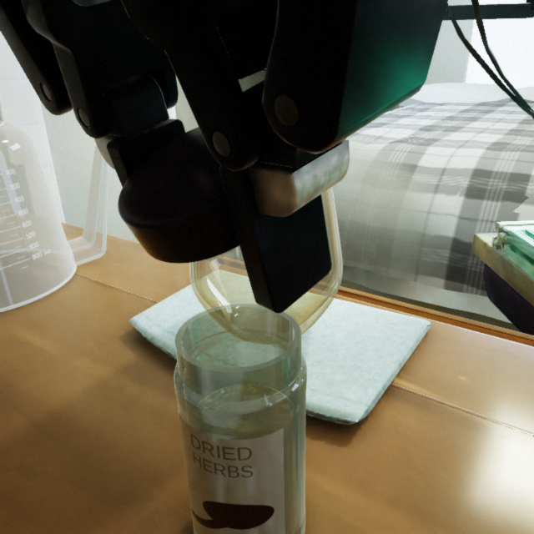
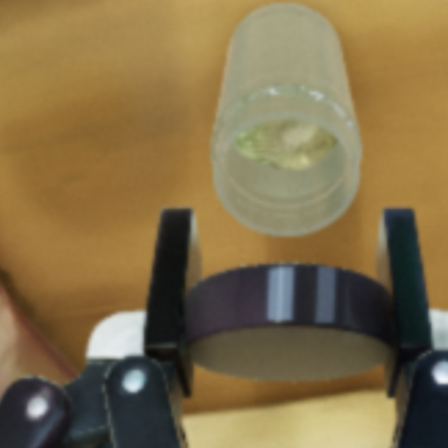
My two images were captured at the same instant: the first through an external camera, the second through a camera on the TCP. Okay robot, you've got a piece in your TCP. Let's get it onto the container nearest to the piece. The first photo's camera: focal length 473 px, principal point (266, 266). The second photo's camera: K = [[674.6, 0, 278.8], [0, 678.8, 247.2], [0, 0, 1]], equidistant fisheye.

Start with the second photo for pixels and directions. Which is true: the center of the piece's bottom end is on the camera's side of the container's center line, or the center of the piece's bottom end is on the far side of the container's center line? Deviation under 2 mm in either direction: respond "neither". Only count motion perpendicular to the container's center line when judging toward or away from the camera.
Far side

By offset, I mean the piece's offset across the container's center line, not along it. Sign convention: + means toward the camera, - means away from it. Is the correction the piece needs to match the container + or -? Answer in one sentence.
The correction is +.

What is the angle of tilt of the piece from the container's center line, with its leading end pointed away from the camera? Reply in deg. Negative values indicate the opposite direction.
-27

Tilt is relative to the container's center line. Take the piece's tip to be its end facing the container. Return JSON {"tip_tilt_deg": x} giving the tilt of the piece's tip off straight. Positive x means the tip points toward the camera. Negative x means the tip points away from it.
{"tip_tilt_deg": 27}
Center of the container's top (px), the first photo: (238, 333)
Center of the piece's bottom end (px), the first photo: (216, 202)
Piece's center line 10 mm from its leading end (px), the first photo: (198, 172)
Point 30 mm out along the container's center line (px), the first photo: (232, 242)
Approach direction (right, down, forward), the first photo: [0.03, 0.91, 0.41]
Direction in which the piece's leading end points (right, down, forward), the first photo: [0.36, 0.68, 0.64]
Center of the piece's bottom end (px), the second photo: (288, 303)
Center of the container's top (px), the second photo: (286, 177)
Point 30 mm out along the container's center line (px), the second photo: (287, 248)
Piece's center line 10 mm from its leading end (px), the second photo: (288, 348)
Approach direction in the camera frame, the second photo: [0.00, -0.61, 0.79]
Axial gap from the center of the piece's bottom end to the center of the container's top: 42.6 mm
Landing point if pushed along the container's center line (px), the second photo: (286, 193)
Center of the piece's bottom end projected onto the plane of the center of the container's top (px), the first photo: (226, 340)

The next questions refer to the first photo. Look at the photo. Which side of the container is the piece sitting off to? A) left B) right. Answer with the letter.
A
